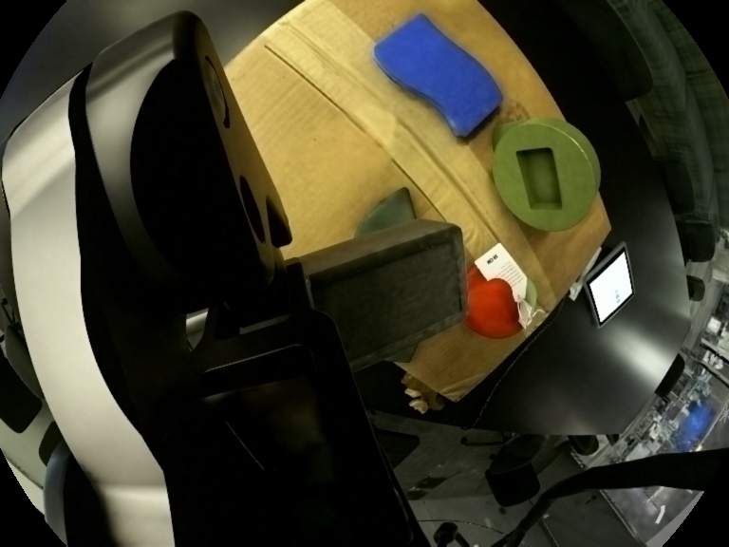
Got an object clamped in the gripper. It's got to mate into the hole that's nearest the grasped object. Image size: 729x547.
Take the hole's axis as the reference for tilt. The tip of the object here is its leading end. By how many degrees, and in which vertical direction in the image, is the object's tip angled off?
1.8° down
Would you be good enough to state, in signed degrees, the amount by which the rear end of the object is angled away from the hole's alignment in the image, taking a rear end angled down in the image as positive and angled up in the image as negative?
-1.8°
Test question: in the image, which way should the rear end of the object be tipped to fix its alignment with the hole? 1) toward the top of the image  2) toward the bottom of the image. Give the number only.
2
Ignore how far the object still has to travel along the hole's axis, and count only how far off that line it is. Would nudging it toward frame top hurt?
No
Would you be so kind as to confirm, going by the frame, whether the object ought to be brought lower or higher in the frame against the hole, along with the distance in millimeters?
Higher, 2.4 mm
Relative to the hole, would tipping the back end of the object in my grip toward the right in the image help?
Yes
